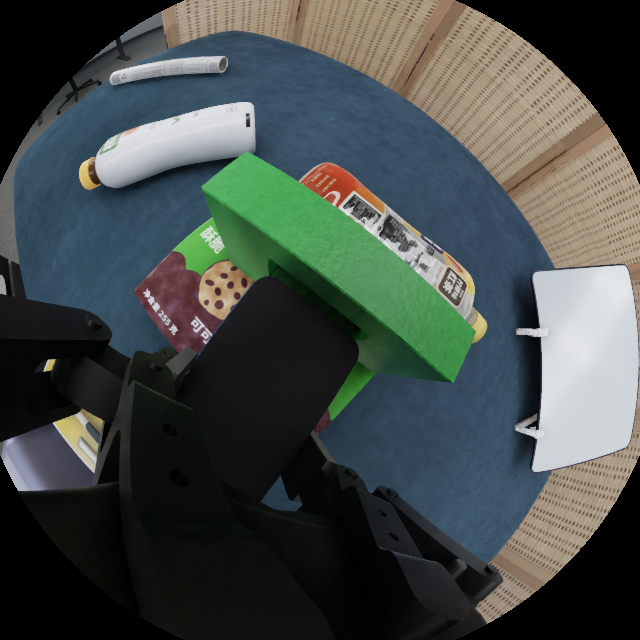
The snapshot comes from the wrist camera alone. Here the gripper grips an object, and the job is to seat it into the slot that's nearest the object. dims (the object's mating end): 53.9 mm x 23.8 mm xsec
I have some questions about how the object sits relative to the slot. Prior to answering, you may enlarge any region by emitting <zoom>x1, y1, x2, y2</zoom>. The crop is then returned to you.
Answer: <zoom>190, 240, 490, 540</zoom>
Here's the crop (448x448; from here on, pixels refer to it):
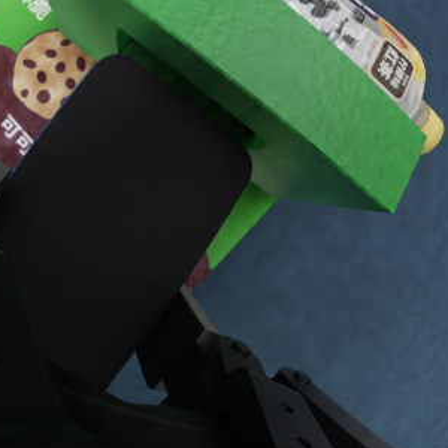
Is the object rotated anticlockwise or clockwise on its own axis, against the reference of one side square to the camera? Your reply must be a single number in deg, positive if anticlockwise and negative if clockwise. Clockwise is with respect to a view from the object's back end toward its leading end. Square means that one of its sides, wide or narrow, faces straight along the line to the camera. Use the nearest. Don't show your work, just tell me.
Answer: -15
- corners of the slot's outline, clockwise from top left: x=115, y=24, x=272, y=146, x=243, y=151, x=117, y=53
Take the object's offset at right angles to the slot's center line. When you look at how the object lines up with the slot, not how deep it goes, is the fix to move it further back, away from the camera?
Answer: Yes
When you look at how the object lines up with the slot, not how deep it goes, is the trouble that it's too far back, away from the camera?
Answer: No
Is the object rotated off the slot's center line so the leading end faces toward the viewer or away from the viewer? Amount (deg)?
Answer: away, 1°
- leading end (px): x=181, y=104
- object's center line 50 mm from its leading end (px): x=82, y=248
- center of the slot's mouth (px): x=187, y=94
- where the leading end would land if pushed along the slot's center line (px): x=190, y=93
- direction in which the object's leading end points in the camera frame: [0.55, -0.80, 0.24]
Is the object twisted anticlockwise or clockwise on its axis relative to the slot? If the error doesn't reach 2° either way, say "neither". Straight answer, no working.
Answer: clockwise
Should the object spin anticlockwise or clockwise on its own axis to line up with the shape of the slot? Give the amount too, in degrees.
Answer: anticlockwise, 13°
